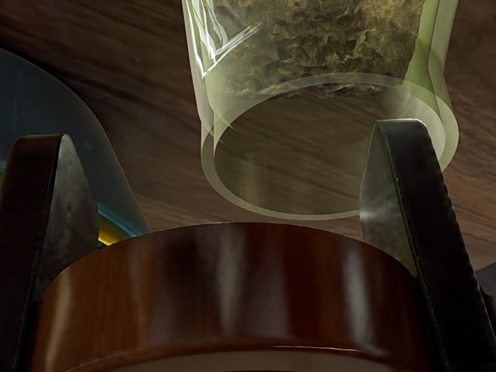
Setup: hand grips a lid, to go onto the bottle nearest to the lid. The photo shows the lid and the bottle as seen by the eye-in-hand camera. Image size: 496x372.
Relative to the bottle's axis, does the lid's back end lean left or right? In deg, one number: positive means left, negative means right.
-1

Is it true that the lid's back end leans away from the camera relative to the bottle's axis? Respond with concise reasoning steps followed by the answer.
If it were straight, the lid would be seen about 71° from end-on
It's seen about 65° from end-on
Its back end leans 71 - 65 = 6° towards the camera, so its leading end points away from the camera
So: No

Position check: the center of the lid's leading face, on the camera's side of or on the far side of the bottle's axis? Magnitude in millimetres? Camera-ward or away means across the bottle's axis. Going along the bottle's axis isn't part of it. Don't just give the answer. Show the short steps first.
Leading end at (235, 324), bottle at (328, 159)
Gap along the axis ≈ 26.3 mm
Pushed straight on, it lands at (231, 148)
Its miss has a component of 18.5 px towards the camera
Scale that way ≈ 3.84 px/mm
Offset = 18.5 / 3.84 = 4.8 mm
So: Camera's side, 4.8 mm
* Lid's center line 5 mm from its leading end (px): (236, 365)
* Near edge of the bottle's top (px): (332, 71)
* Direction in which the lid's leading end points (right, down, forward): [-0.07, -0.78, 0.63]
